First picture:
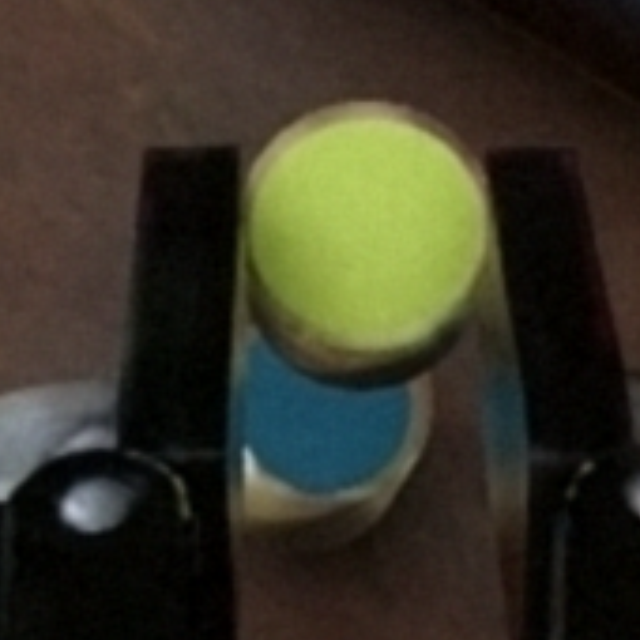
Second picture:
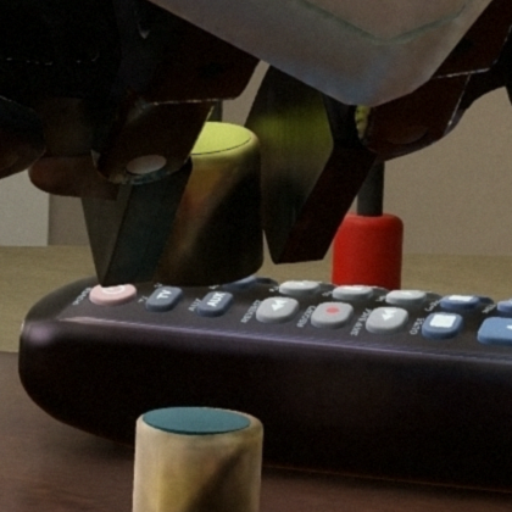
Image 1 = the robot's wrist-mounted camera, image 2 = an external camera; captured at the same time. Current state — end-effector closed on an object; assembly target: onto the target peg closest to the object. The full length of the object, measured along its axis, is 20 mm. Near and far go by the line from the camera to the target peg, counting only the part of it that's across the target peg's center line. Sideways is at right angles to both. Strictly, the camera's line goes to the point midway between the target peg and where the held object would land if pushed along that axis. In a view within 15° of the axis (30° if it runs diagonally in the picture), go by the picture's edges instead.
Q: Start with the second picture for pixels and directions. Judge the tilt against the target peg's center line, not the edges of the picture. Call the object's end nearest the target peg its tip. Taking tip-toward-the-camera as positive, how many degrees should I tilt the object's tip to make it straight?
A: 11 degrees
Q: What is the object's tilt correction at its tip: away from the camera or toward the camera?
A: The tip needs 11° toward the camera.
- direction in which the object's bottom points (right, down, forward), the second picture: [0.01, 0.94, 0.33]
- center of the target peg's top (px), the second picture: [200, 417]
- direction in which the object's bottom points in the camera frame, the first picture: [0.00, 0.15, 0.99]
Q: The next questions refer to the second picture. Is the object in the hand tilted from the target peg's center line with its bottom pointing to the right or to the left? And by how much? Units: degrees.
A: right, 5°
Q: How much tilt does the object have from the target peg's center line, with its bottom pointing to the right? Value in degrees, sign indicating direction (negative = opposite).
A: +5
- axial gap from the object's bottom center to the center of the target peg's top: 21.4 mm
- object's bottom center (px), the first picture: [361, 276]
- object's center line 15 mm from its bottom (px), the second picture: [195, 167]
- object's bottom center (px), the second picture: [199, 267]
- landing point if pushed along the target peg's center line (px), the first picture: [323, 366]
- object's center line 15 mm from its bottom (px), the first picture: [365, 236]
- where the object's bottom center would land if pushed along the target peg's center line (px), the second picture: [192, 414]
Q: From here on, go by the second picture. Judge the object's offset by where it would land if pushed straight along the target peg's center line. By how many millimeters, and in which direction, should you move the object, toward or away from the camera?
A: 2.2 mm toward the camera
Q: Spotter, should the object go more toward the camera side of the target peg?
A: Yes
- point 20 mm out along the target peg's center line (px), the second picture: [207, 279]
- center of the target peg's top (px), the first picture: [330, 392]
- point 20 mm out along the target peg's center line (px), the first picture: [366, 312]
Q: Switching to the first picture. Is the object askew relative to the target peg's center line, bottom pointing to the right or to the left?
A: right
